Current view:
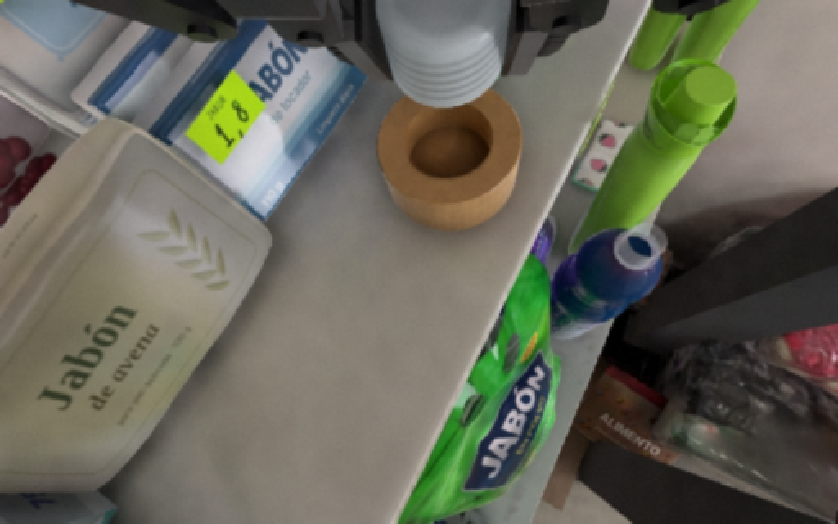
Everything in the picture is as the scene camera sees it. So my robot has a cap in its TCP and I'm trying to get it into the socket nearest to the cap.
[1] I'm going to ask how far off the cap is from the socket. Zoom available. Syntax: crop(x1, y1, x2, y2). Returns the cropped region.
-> crop(290, 0, 590, 300)
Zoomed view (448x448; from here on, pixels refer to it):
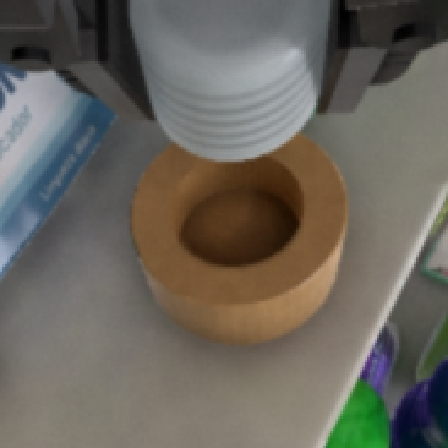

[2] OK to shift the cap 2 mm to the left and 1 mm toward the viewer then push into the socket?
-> No. Tilt the cap's rear end 12° away from the viewer, pivoting on its lower end. Then make that move, and slide it straight in.
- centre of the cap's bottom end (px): (234, 79)
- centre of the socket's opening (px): (236, 207)
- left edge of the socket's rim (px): (169, 215)
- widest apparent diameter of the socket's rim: 135 px
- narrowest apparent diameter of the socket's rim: 113 px
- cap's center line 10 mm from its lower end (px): (231, 41)
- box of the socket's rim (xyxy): [170, 152, 303, 266]
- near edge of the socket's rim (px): (241, 266)
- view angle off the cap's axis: 34°
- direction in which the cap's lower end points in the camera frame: [0.13, 0.11, 0.99]
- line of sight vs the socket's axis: 35°
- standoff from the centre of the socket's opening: 37 mm
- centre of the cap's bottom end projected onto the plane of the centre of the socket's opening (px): (244, 204)
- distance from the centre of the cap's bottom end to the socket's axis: 2 mm
